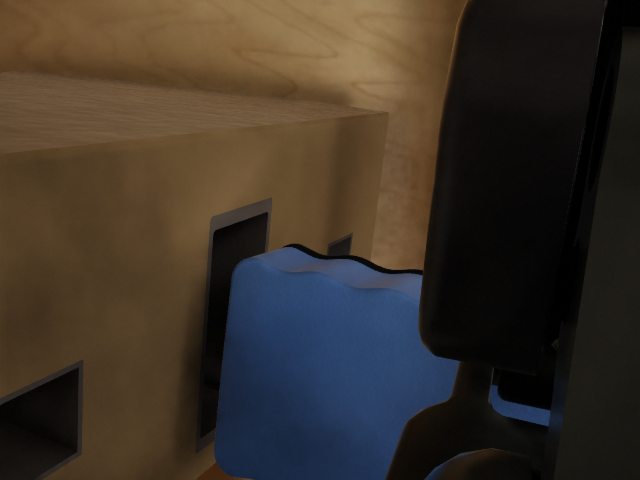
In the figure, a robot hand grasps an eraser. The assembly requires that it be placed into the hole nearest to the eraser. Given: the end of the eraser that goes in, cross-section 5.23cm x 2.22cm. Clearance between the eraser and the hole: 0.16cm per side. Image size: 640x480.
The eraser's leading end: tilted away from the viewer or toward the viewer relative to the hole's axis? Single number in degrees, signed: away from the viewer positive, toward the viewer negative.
-1
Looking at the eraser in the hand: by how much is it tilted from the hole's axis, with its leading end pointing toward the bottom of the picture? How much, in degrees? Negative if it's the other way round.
+1
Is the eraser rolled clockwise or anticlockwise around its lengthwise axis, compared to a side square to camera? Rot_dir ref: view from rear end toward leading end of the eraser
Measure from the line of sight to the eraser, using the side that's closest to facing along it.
anticlockwise
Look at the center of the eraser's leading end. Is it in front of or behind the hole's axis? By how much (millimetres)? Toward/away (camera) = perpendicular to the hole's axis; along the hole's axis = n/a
10.6 mm in front
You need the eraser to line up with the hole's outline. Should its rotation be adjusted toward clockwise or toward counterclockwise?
It should be adjusted toward counterclockwise.
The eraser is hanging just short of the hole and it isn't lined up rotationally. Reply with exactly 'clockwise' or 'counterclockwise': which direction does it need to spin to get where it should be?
counterclockwise
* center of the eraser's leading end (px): (244, 351)
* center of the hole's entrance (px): (234, 323)
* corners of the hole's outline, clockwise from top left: (213, 229), (268, 211), (251, 401), (199, 440)
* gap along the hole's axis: 10.3 mm
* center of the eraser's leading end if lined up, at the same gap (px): (269, 334)
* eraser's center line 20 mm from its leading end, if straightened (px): (319, 375)
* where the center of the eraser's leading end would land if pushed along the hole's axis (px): (207, 340)
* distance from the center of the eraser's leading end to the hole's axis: 12.1 mm
